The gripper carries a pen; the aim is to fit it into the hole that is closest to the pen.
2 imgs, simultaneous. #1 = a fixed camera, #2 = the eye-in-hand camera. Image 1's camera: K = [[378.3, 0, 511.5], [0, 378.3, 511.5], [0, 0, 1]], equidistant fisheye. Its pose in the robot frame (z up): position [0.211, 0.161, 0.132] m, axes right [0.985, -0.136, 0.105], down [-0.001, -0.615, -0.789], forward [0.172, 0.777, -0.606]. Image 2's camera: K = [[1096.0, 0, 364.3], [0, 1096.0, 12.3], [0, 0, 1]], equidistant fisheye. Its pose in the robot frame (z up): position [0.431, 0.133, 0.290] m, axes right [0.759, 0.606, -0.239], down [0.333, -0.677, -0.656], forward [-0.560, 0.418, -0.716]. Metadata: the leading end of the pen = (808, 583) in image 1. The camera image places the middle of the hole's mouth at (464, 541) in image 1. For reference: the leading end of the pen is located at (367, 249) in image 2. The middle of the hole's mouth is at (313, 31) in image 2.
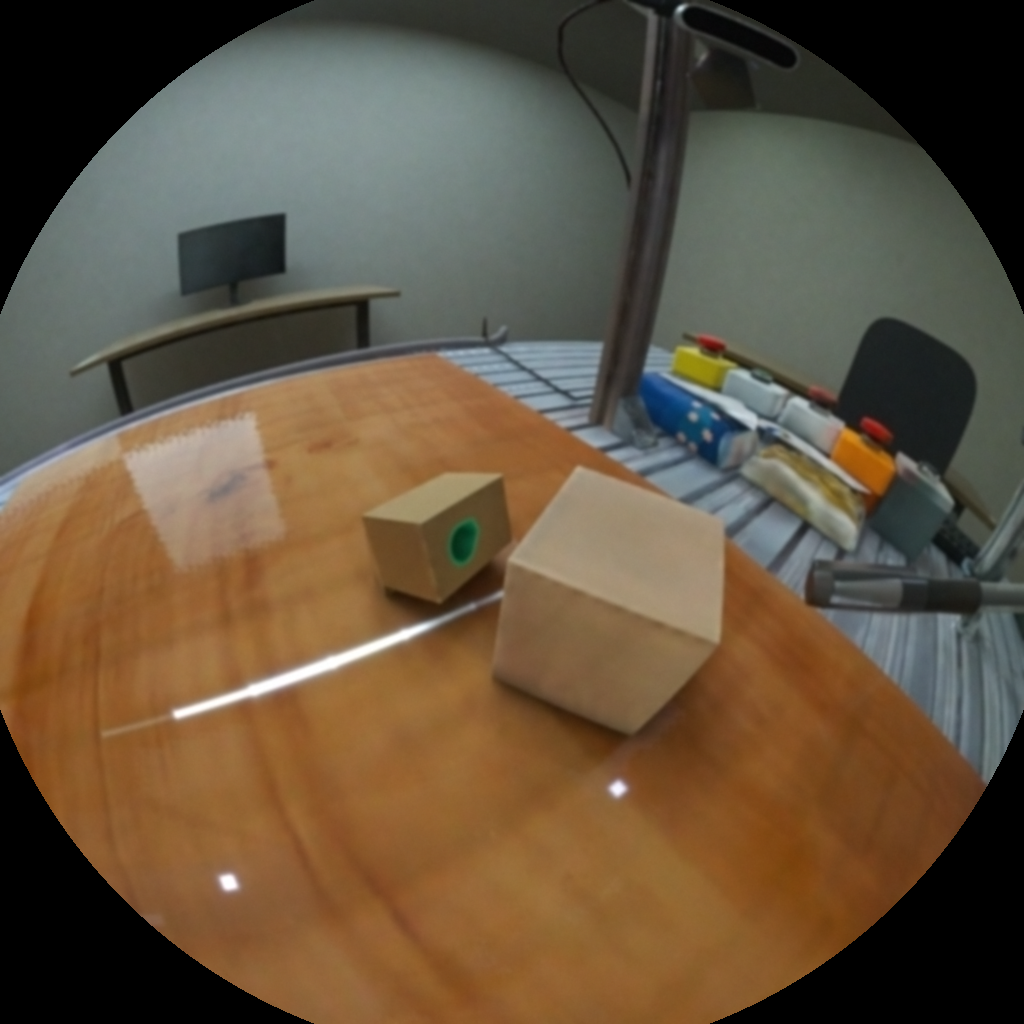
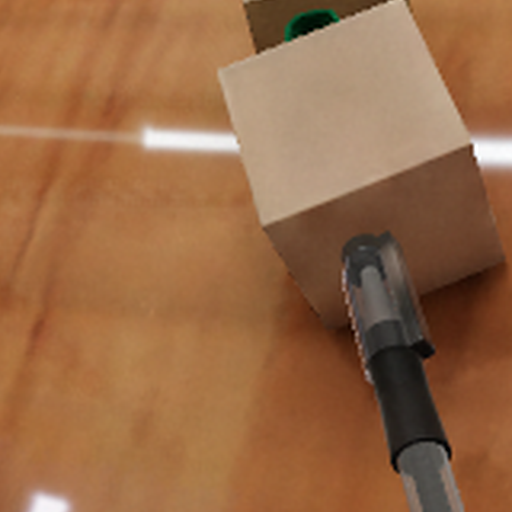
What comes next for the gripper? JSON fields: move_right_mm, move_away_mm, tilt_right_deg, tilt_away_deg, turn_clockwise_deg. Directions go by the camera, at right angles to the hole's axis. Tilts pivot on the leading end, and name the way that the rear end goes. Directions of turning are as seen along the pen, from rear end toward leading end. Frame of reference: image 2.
{"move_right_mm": -0.1, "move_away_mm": -0.1, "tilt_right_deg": -1, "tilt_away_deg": 0, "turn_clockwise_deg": 0}
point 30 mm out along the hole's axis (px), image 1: (532, 551)
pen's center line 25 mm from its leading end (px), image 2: (387, 317)
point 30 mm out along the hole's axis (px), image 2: (323, 73)
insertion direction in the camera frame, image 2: [-0.14, -0.41, 0.90]
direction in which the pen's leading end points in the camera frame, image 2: [-0.16, -0.41, 0.90]
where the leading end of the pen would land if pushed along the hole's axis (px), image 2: (313, 31)
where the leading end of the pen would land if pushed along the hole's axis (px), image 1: (464, 541)
